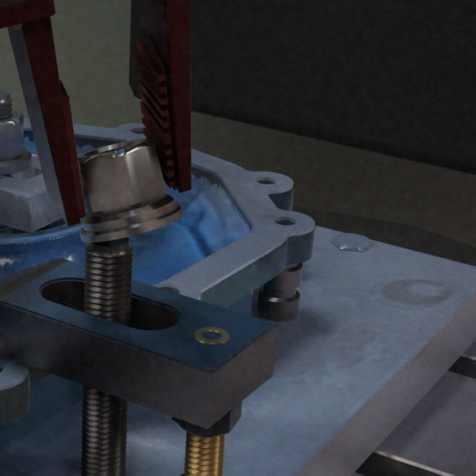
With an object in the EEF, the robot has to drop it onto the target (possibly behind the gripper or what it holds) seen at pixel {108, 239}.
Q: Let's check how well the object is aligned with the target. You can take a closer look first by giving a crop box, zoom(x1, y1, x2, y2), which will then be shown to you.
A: zoom(40, 110, 230, 300)
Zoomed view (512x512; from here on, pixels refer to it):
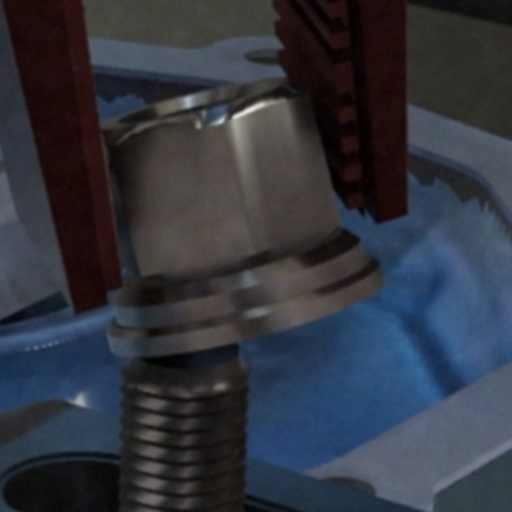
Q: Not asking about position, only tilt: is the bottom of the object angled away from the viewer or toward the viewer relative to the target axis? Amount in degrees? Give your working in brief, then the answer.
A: If it were straight, the object would be seen about 68° from end-on
It's seen about 81° from end-on
Its top leans 81 - 68 = 13° away from the viewer, so its bottom points toward the viewer
=> 13° toward
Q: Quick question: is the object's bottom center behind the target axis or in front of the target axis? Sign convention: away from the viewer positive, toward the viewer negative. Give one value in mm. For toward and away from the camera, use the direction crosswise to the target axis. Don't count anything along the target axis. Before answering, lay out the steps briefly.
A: Bottom at x=248, y=315, target at x=185, y=348
Gap along the axis ≈ 5.6 mm
Pushed straight on, it lands at x=246, y=360
Its miss has a component of 10.8 px toward the viewer
Scale that way ≈ 3.35 px/mm
Offset = 10.8 / 3.35 = 3.2 mm
=> -3.2
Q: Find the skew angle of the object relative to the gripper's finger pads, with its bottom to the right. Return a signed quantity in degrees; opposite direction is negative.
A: 0
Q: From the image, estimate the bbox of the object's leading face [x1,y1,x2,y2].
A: [111, 274, 383, 357]
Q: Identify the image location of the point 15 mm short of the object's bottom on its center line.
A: x=215, y=188
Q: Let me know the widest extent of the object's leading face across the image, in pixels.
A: 282
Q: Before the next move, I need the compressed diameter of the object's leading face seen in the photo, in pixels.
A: 46
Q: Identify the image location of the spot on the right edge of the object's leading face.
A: x=384, y=281
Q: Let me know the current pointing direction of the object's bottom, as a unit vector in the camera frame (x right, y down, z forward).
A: [0.23, 0.95, 0.19]
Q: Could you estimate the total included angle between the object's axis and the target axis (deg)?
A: 20
